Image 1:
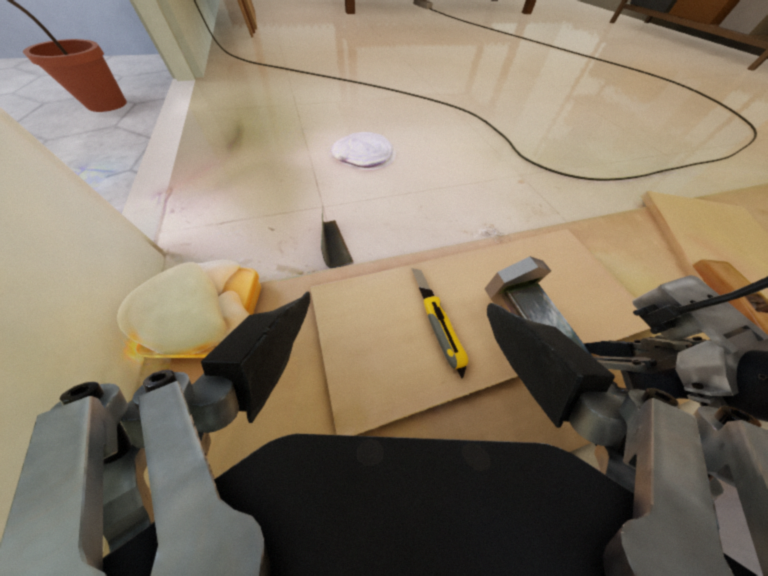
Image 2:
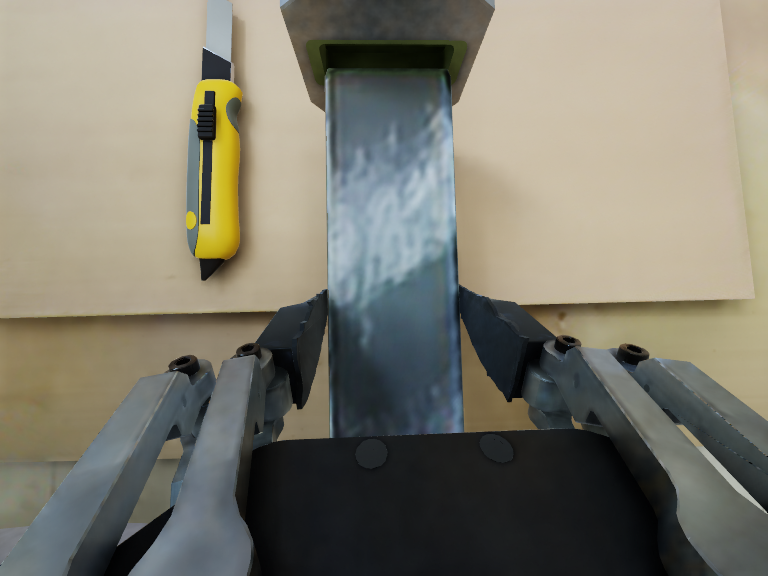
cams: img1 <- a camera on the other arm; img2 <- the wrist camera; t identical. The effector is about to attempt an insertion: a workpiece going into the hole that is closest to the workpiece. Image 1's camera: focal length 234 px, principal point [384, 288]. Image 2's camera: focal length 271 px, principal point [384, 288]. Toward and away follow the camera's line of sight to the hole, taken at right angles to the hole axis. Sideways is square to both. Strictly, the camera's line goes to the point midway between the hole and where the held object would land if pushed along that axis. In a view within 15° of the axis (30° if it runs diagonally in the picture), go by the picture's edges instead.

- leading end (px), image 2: [387, 80]

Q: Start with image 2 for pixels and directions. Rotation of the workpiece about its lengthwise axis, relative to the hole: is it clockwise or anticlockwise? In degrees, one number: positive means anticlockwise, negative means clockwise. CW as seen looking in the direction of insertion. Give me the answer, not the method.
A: -1
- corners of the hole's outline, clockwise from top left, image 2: [317, 43], [455, 44], [444, 82], [326, 82]
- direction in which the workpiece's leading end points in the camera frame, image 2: [-0.02, -1.00, 0.05]
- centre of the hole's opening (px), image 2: [386, 65]

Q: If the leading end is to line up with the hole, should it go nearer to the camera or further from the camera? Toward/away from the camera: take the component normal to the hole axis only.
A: nearer

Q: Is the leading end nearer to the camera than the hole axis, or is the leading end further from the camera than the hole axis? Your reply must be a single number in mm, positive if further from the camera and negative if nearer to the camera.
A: 7
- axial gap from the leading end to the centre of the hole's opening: 2 mm

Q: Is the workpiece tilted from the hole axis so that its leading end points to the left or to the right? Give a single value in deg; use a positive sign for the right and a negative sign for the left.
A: 0
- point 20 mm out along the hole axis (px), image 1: [527, 296]
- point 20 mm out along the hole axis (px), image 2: [387, 105]

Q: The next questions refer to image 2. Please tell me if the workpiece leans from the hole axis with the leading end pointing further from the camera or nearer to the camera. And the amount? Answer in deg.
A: nearer, 1°

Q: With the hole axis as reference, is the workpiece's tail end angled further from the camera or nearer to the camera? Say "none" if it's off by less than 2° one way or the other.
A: none

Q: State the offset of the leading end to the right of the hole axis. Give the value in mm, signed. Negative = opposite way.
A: 0
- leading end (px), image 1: [519, 288]
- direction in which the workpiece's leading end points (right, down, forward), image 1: [-0.30, -0.83, 0.48]
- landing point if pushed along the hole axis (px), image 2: [387, 77]
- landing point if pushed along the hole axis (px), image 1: [518, 287]
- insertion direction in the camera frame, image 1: [-0.29, -0.82, 0.49]
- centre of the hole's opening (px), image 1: [520, 285]
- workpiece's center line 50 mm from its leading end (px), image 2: [389, 180]
